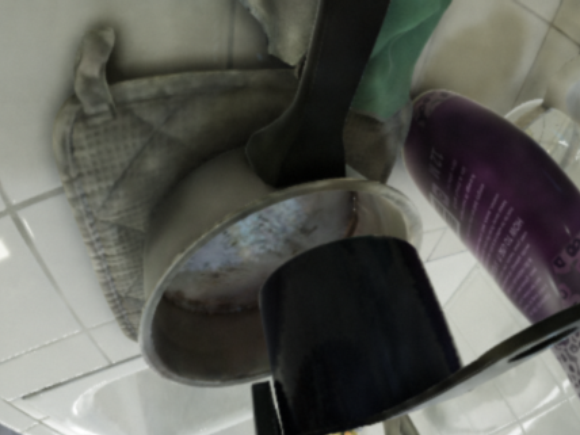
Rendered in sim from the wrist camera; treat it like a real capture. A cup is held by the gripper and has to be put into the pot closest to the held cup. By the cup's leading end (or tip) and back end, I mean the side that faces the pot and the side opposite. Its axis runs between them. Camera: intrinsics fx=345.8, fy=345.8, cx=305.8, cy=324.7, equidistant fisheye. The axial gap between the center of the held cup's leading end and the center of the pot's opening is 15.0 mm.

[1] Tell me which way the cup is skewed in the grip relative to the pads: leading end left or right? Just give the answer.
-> Left
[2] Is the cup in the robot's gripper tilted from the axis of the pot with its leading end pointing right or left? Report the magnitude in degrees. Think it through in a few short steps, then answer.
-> Leading end at (338, 276)
50 mm back along its center line: (372, 391)
If it were straight, that would be at (401, 377)
The difference has a component of 31.4 px left
At about 2.61 px/mm, that's 31.4 / 2.61 = 12.0 mm
Its back end leans asin(12.0 / 50) = 14° that way, so its leading end points right
So: Right, 14°
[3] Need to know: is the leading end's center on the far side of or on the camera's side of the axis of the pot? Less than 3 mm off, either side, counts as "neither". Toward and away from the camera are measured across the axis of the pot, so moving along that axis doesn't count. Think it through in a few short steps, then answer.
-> Leading end at (338, 276), pot at (295, 308)
Gap along the axis ≈ 15.0 mm
Pushed straight in, it lands at (322, 252)
Its miss has a component of 34.7 px towards the camera
Scale that way ≈ 1.03 px/mm
Offset = 34.7 / 1.03 = 33.7 mm
So: Camera's side
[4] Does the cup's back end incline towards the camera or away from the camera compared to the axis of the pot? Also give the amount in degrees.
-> Away, 6°
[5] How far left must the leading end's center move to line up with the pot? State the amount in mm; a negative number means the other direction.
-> 25.1
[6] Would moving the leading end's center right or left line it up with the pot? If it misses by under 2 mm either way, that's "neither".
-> Left
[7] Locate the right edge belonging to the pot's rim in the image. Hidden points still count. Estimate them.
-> (417, 237)
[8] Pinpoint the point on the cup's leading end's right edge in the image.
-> (413, 254)
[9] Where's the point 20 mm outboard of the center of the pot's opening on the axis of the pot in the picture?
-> (311, 339)
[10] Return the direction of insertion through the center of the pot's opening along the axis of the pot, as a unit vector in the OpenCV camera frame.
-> [-0.44, -0.80, 0.41]
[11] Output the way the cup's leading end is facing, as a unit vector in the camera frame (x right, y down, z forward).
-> [-0.24, -0.93, 0.29]
